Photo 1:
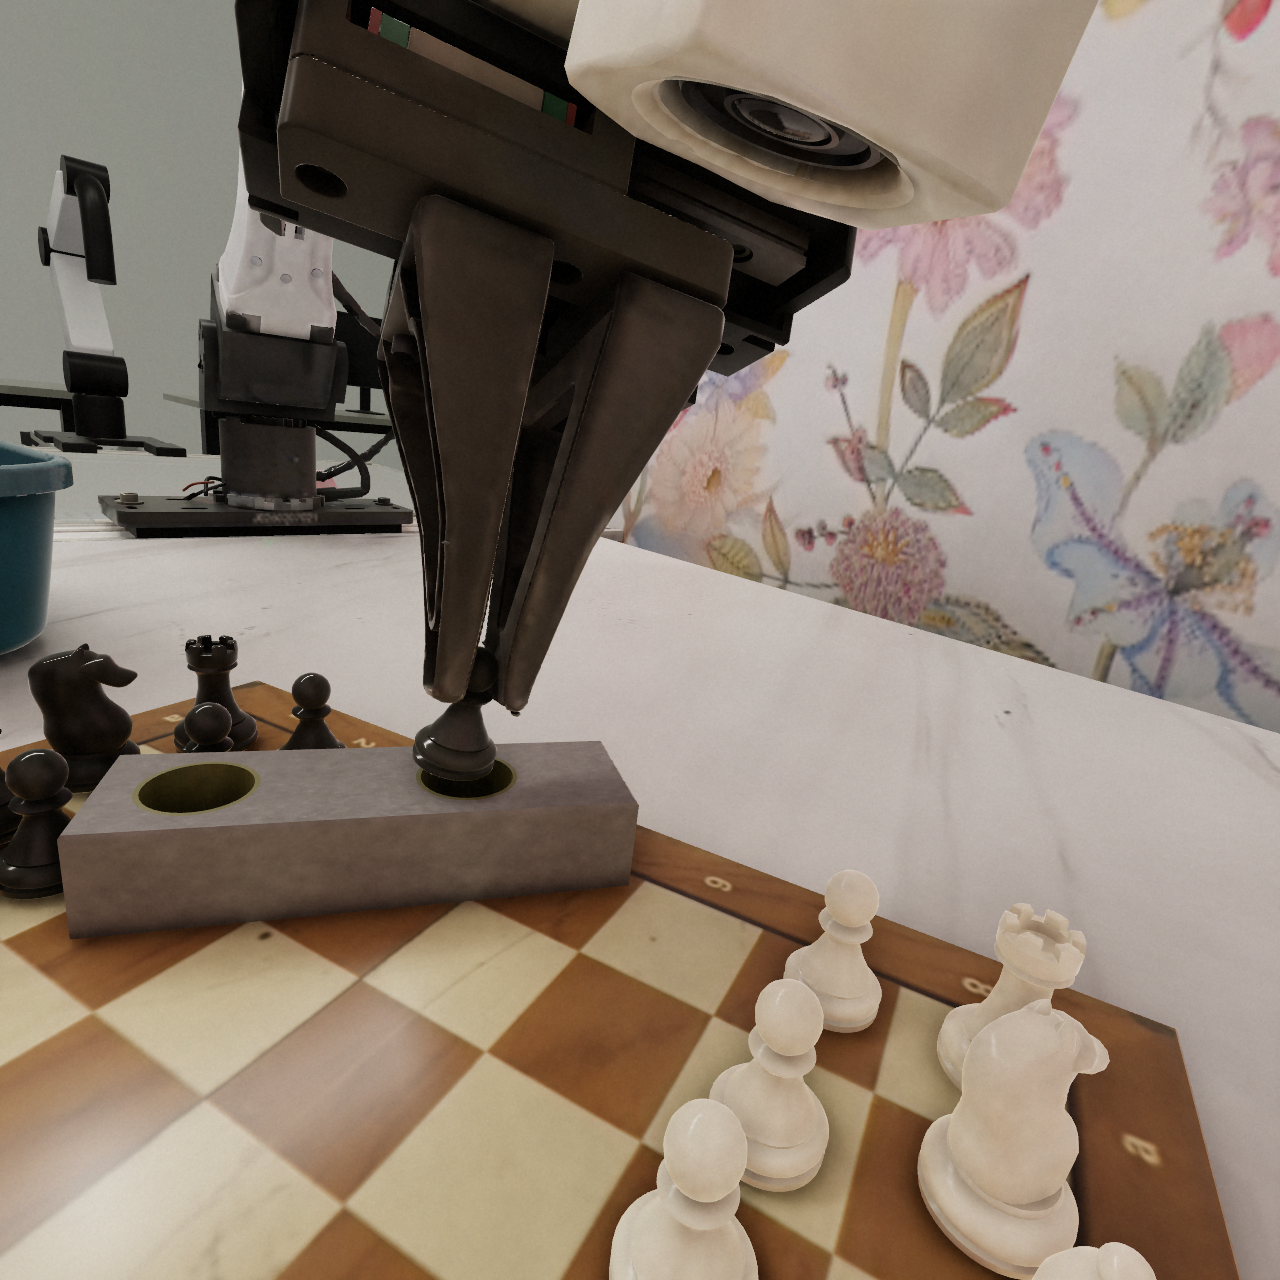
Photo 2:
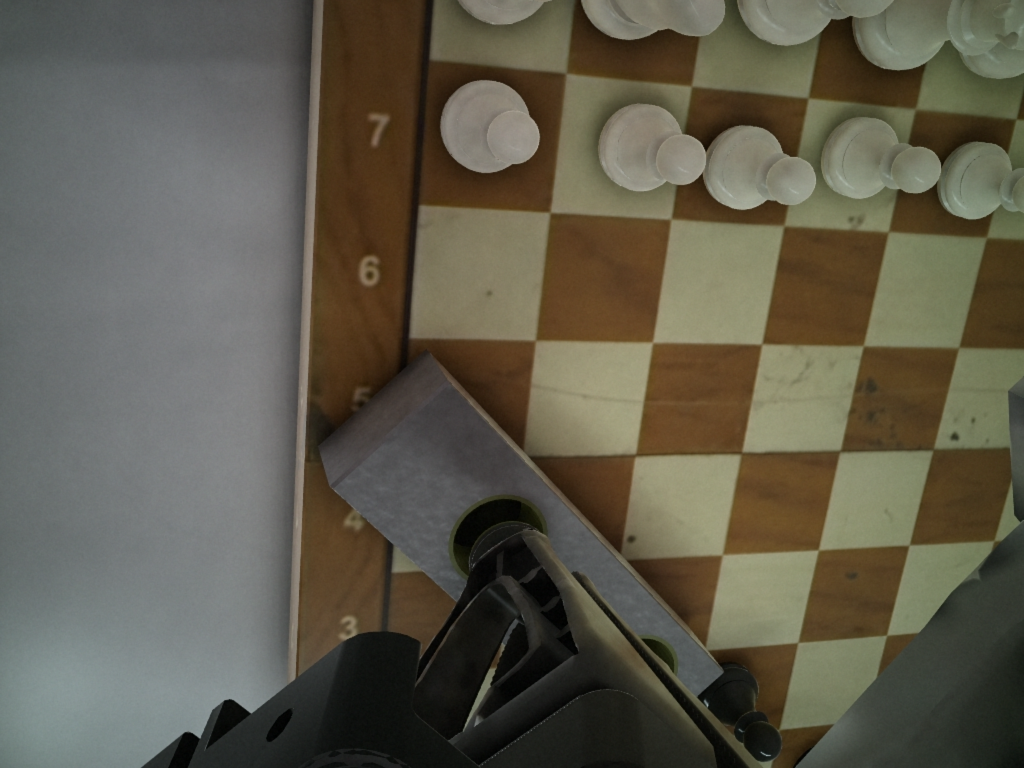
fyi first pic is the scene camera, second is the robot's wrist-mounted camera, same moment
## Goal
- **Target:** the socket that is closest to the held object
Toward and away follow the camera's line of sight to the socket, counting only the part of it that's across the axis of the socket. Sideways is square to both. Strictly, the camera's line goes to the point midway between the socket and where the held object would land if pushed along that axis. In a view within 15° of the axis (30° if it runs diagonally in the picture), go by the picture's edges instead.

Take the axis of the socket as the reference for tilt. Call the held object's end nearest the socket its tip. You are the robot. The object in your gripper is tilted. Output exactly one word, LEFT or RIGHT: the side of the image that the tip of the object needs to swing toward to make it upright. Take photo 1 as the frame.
RIGHT

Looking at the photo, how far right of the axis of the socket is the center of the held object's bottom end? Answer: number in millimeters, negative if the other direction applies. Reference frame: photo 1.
-3

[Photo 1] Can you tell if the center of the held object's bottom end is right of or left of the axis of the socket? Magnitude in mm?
3 mm left
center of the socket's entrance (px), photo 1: (467,775)
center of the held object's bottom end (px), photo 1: (452,760)
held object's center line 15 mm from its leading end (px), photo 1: (470,691)
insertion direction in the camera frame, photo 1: [-0.11, 0.95, 0.29]
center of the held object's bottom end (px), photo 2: (509,560)
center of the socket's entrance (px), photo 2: (498,541)
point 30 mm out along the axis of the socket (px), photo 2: (548,628)
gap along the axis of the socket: 3 mm
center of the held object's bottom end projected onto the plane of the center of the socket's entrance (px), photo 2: (505,553)
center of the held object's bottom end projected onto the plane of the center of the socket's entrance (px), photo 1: (452,774)
